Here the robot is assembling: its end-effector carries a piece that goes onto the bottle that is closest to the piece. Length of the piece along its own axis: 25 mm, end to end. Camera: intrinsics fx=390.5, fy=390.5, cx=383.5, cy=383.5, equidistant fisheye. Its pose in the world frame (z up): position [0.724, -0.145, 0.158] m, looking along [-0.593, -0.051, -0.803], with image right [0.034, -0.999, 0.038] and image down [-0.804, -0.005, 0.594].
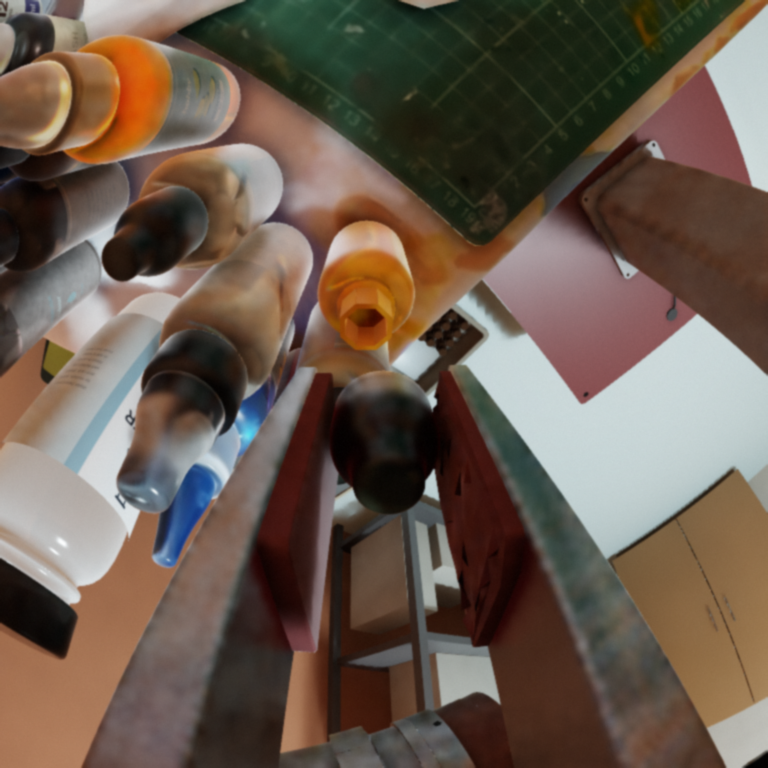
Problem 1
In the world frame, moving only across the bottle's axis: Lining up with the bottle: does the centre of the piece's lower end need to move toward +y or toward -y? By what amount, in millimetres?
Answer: +y, 3 mm

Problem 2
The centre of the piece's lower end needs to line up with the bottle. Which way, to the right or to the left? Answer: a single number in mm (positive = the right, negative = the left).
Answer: -3

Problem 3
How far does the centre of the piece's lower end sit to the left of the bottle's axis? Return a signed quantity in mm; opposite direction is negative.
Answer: -3

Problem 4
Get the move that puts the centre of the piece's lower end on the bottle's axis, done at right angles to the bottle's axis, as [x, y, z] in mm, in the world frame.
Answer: [1.3, 3.3, 0.0]

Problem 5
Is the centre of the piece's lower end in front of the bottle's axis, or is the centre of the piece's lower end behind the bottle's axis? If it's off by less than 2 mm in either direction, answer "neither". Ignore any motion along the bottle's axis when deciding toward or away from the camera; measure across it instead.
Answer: neither

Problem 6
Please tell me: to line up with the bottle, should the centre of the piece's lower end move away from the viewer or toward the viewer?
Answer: toward

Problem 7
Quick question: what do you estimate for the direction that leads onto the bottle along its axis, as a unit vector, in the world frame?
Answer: [0.00, 0.00, -1.00]

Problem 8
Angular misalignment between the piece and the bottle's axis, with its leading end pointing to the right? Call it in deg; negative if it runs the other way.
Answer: 0

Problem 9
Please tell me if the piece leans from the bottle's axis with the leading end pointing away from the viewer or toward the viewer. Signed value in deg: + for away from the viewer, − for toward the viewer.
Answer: 18

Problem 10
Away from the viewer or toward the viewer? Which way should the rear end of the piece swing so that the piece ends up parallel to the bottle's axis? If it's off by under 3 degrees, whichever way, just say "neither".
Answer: away

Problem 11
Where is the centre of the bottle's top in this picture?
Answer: [366, 327]

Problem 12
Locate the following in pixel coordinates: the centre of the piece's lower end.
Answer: [382, 416]

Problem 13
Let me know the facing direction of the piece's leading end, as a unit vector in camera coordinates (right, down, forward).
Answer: [-0.03, -0.32, 0.95]

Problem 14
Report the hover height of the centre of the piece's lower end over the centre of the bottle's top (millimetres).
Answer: 34 mm

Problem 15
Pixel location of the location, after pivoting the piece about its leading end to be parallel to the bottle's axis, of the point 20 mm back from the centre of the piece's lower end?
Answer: [387, 498]

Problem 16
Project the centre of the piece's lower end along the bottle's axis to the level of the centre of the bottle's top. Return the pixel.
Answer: [378, 332]
